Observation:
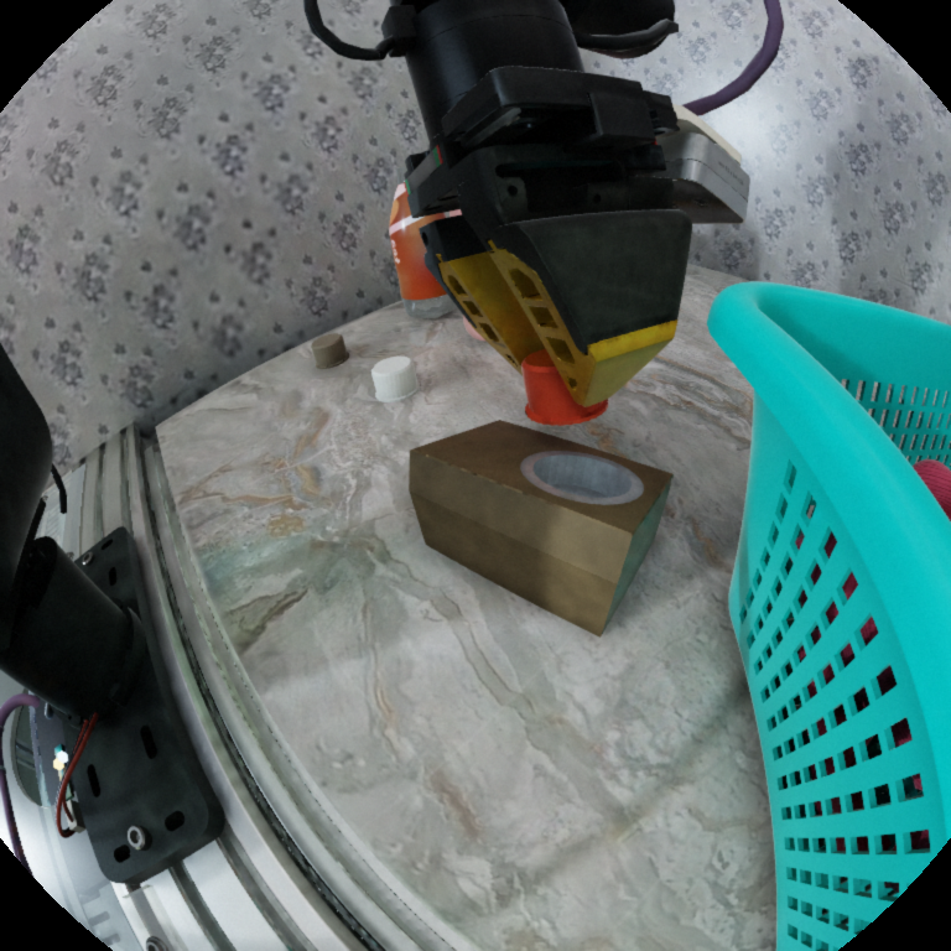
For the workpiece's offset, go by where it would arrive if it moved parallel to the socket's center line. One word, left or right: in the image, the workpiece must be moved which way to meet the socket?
right

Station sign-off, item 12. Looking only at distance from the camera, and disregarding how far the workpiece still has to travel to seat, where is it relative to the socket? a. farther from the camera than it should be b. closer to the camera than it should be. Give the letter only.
a

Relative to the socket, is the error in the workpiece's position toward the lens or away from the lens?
Away from the lens

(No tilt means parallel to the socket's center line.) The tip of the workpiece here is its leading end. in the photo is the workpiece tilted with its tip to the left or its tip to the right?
right

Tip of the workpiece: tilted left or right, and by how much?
Right by 14°

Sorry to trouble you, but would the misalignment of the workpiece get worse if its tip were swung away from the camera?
Yes

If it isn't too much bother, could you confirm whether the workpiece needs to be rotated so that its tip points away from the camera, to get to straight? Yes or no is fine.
No

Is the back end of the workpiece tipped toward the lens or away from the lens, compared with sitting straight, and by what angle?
Toward the lens, 11°
